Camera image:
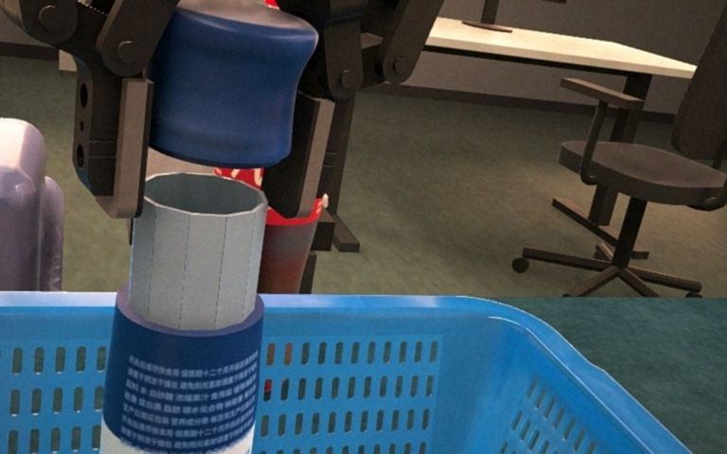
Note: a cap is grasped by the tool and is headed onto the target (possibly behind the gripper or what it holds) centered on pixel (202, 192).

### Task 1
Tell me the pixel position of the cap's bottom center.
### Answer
[211, 143]
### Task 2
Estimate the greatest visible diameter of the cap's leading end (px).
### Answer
146
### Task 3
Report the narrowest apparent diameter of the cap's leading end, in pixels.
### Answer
43
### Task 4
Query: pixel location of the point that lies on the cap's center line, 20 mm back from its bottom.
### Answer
[221, 75]
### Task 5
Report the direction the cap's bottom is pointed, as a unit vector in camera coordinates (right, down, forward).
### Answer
[-0.22, 0.91, 0.36]
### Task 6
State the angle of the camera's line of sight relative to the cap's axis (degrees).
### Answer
73
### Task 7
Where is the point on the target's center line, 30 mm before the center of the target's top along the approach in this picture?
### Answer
[212, 93]
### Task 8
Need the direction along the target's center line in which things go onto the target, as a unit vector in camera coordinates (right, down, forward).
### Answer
[-0.16, 0.93, 0.34]
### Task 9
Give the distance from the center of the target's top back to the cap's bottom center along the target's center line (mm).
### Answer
16
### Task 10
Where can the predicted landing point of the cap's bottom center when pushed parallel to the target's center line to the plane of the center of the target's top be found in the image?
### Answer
[205, 195]
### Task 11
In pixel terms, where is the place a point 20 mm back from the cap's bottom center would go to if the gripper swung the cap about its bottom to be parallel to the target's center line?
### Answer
[218, 74]
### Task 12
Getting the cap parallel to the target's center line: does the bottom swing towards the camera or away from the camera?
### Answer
towards
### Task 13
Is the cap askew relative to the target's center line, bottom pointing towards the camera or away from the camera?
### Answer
away
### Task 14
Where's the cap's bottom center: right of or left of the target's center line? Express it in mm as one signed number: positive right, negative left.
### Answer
+1
